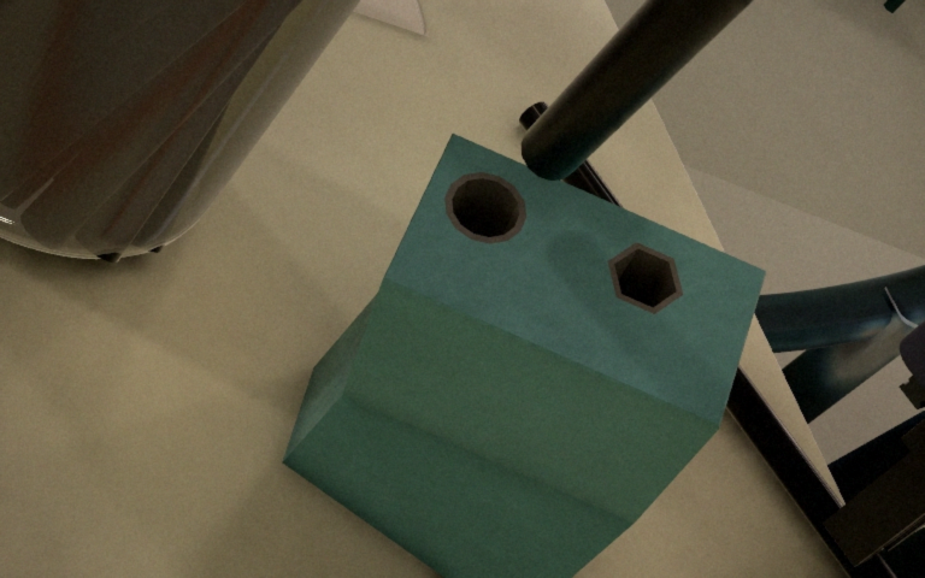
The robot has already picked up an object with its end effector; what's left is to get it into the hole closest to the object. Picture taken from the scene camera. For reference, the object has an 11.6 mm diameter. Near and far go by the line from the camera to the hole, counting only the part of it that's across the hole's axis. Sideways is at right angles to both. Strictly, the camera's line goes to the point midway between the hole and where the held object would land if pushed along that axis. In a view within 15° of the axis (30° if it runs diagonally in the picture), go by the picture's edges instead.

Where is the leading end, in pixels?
(549,151)
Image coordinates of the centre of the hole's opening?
(485,207)
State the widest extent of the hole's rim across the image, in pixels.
68 px
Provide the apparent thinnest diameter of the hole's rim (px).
56 px
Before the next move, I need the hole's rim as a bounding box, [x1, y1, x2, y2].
[452, 178, 519, 236]
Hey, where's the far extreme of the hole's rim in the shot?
(497,181)
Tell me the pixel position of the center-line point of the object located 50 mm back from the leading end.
(665,34)
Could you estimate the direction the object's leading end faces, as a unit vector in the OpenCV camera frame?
[-0.31, 0.29, 0.91]
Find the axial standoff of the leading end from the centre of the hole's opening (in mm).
19.4 mm
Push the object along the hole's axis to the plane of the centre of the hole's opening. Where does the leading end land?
(523,206)
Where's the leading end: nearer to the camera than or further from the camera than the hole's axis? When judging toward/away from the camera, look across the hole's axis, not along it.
Further
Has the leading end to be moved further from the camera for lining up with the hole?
No
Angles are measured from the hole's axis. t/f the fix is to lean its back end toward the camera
false
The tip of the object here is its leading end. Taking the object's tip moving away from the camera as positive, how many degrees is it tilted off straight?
9°
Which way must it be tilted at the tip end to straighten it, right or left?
right
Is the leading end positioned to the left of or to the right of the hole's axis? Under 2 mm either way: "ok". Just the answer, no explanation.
Right
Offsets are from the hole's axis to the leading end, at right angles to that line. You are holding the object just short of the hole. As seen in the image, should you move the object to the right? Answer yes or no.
No
